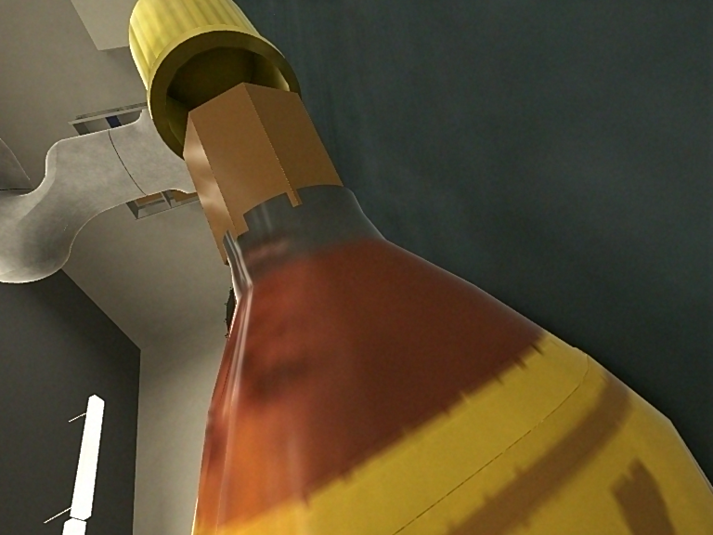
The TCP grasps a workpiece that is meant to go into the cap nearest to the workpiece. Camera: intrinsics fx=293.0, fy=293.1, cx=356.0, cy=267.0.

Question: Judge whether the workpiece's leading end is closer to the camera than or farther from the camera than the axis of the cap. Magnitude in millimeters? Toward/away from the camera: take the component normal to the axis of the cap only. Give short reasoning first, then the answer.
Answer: Leading end at (252, 140), cap at (235, 115)
Gap along the axis ≈ 13.0 mm
Pushed straight in, it lands at (230, 102)
Its miss has a component of 14.0 px closer to the camera
Scale that way ≈ 4.41 px/mm
Offset = 14.0 / 4.41 = 3.2 mm
Final answer: closer, 3.2 mm

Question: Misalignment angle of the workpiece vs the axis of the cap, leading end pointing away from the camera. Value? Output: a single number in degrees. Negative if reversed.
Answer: -10

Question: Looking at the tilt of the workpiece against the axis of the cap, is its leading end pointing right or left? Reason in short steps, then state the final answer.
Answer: Leading end at (252, 140)
50 mm back along its center line: (356, 374)
If it were straight, that would be at (383, 362)
The difference has a component of 32.0 px left
At about 6.42 px/mm, that's 32.0 / 6.42 = 5.0 mm
Its rear end leans asin(5.0 / 50) = 6° that way, so its leading end points right
Final answer: right

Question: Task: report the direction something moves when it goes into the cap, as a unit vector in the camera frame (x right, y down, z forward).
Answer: [-0.50, -0.79, 0.36]

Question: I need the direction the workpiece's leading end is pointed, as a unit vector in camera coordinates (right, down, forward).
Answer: [-0.42, -0.89, 0.19]
